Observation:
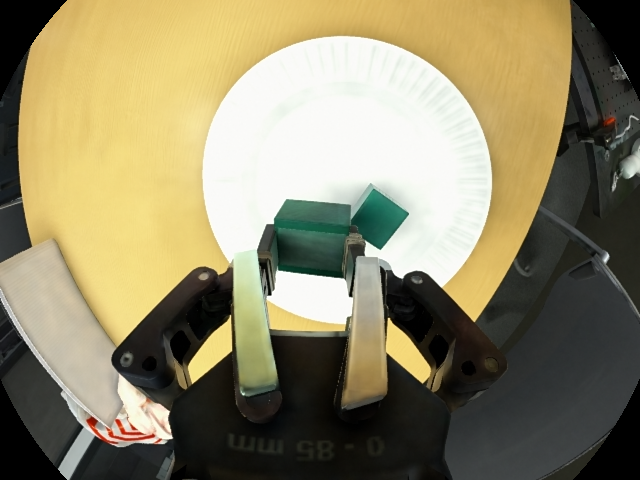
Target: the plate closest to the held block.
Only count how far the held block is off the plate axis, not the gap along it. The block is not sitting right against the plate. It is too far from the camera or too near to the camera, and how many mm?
Too far from the camera, by 20.3 mm.

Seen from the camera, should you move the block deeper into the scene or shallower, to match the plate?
Shallower

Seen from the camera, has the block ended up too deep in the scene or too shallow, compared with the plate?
Too deep

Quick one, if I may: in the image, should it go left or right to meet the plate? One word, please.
right

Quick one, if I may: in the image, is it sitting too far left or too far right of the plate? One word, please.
left

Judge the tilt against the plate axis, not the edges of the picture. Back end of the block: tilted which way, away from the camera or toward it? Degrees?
Away from the camera, 10.6°
